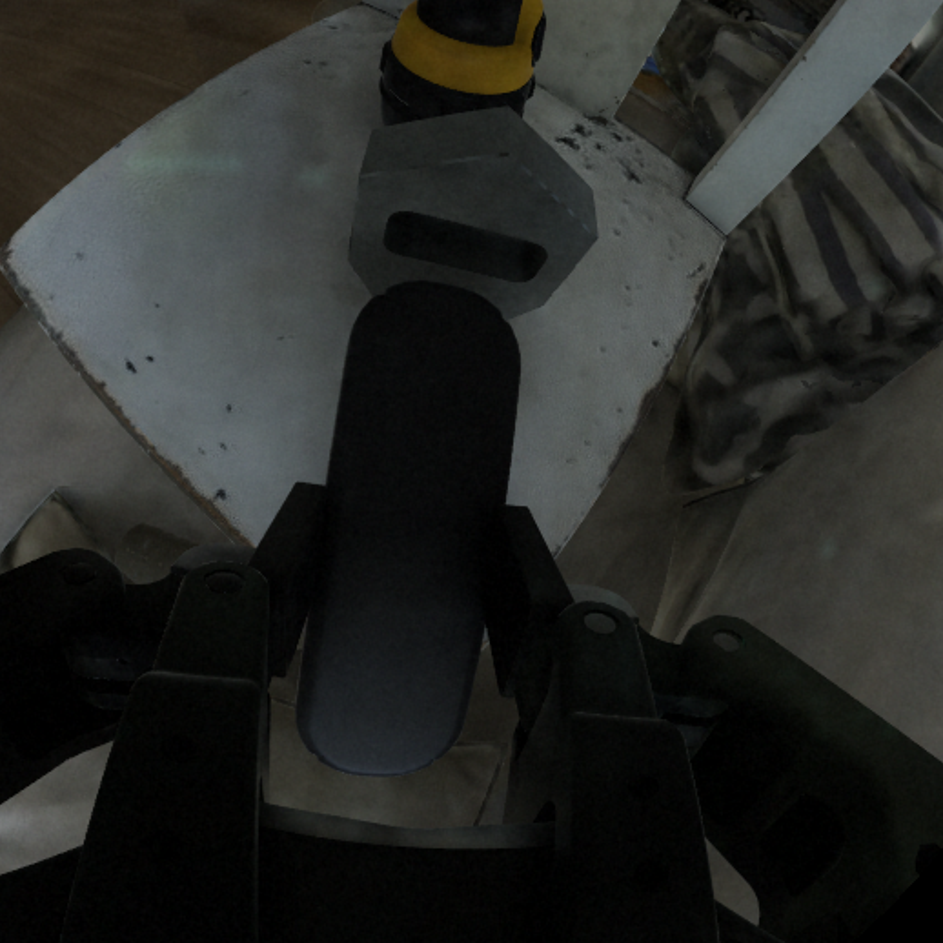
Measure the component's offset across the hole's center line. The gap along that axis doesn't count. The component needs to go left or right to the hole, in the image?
Right
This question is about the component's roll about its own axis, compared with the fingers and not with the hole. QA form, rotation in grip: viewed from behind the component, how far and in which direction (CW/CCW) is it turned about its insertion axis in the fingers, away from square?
10° CW
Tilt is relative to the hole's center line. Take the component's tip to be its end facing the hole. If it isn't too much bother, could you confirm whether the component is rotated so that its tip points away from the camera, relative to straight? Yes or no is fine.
No
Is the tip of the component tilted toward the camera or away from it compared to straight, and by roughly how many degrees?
Toward the camera, 13°
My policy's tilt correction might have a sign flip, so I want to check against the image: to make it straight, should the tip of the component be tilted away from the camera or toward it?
The tip should be tilted away from the camera.
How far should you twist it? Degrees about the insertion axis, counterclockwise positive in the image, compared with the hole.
+3
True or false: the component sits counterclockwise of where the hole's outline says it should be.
False.
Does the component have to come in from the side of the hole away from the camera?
No
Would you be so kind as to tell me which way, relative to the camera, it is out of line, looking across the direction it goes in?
Toward the camera
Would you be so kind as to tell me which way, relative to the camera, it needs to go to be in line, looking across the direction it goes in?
Away from the camera
